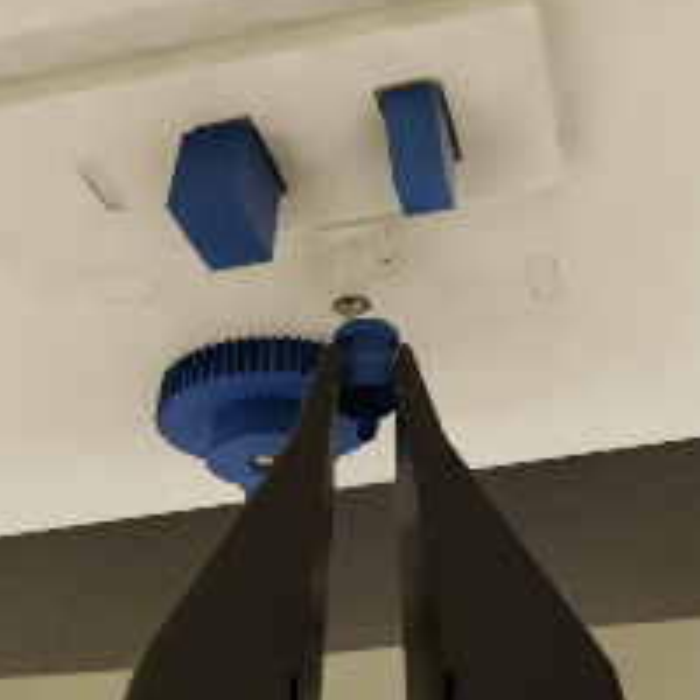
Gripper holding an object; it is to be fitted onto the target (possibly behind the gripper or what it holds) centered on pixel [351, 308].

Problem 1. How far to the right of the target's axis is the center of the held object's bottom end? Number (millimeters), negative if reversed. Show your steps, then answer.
Leading end at [366, 337], target at [351, 308]
Gap along the axis ≈ 5.4 mm
Pushed straight on, it lands at [366, 313]
Its miss has a component of 14.7 px to the right
Scale that way ≈ 4.56 px/mm
Offset = 14.7 / 4.56 = 3.2 mm
Final answer: +3.2

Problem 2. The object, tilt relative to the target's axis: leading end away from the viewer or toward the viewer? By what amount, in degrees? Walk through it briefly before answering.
If it were straight, the object would be seen about 62° from end-on
It's seen about 55° from end-on
Its back end leans 62 - 55 = 7° toward the viewer, so its leading end points away from the viewer
Final answer: 7° away

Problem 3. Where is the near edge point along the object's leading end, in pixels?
[366, 315]

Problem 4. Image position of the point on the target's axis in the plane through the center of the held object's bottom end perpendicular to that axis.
[351, 332]
